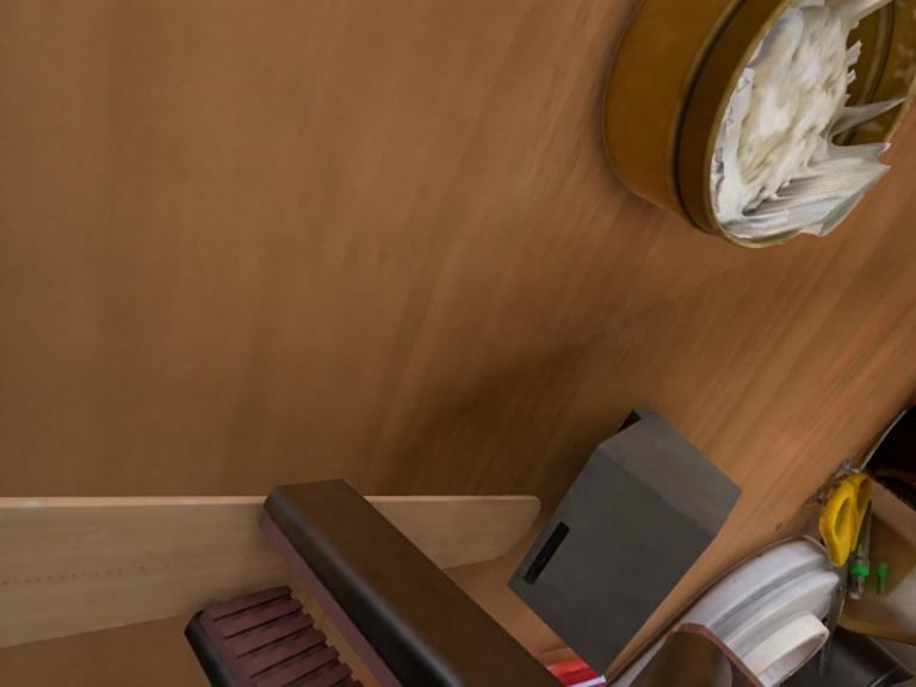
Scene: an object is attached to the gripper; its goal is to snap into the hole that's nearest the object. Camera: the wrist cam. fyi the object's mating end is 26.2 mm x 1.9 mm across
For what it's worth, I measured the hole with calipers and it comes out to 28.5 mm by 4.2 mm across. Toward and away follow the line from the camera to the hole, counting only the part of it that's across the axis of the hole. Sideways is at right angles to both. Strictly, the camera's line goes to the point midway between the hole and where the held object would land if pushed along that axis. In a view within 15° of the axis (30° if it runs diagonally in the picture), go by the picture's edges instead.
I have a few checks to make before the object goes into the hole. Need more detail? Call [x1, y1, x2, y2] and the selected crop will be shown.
[330, 327, 690, 687]
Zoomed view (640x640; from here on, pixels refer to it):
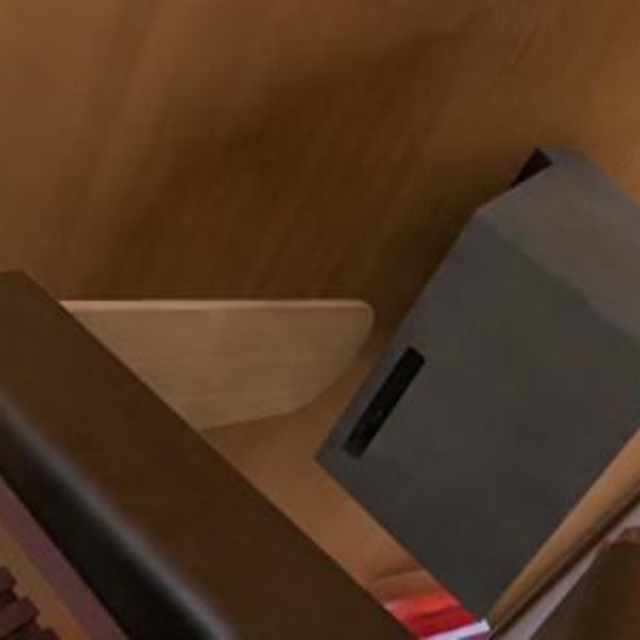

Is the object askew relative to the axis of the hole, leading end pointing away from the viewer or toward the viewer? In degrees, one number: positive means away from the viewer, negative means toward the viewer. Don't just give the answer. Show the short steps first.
Leading end at (351, 354)
50 mm back along its center line: (205, 367)
If it were straight, that would be at (197, 465)
The difference has a component of 50.2 px toward the viewer
At about 4.86 px/mm, that's 50.2 / 4.86 = 10.3 mm
Its back end leans asin(10.3 / 50) = 12° that way, so its leading end points away from the viewer
=> 12

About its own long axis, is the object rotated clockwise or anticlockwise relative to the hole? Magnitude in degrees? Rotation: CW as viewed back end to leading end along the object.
Anticlockwise, 1°

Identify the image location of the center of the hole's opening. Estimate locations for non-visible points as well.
(382, 404)

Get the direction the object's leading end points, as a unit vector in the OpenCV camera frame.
[0.55, 0.22, 0.81]

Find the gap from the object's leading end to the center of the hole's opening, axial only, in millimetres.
1.9 mm

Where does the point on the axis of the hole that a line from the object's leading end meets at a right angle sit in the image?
(378, 408)

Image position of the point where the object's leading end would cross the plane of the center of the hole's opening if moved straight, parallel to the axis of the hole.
(356, 351)
